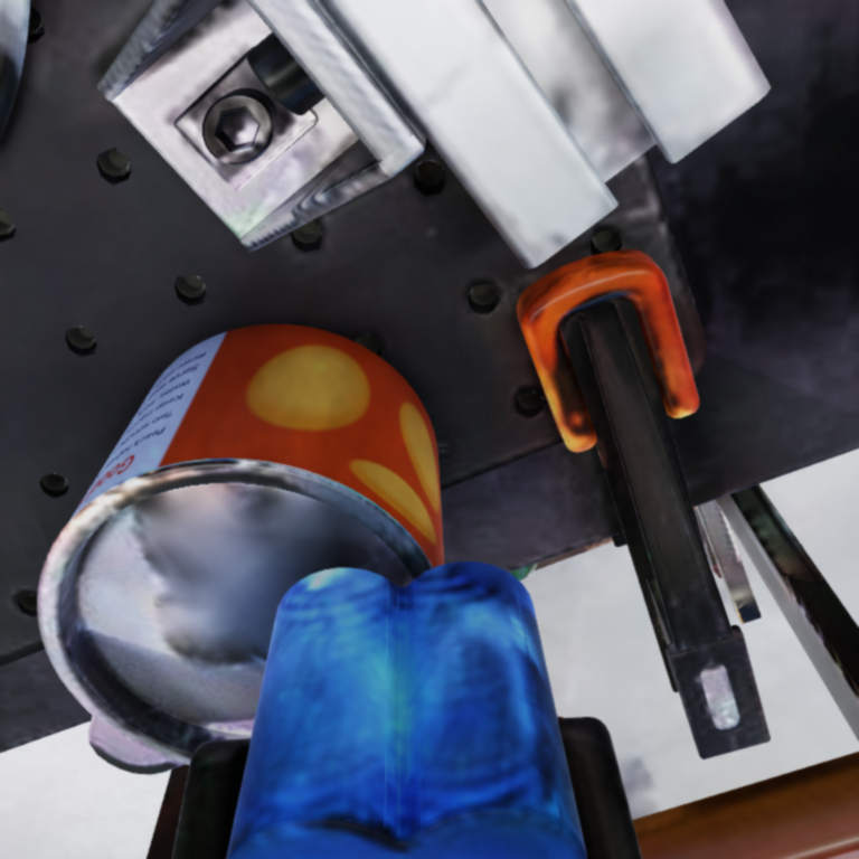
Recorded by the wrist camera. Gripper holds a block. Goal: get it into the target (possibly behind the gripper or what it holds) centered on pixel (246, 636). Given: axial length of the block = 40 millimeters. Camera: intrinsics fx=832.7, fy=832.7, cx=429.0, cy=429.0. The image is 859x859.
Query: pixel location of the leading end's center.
(408, 663)

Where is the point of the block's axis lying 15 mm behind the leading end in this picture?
(409, 744)

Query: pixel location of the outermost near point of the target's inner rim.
(253, 484)

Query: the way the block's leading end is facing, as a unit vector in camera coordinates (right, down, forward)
[-0.03, -0.46, 0.89]

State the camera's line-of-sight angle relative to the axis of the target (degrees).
44

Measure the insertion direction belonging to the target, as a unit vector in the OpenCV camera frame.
[-0.03, -0.49, 0.87]

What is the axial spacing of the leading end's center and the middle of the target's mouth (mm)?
10

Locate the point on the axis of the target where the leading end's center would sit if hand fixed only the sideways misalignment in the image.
(235, 682)

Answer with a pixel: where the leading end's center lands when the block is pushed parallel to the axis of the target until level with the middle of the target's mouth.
(407, 618)

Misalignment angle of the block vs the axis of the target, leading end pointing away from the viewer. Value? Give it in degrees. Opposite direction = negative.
1

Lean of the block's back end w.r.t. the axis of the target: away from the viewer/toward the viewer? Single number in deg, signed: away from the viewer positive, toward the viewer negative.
-1

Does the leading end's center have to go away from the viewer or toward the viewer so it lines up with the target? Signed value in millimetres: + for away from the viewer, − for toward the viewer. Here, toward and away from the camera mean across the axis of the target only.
7

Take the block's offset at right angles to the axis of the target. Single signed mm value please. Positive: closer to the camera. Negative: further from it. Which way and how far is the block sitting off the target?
7

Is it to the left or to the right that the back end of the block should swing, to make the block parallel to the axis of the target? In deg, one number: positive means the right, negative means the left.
0

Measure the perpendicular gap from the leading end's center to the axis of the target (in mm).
26
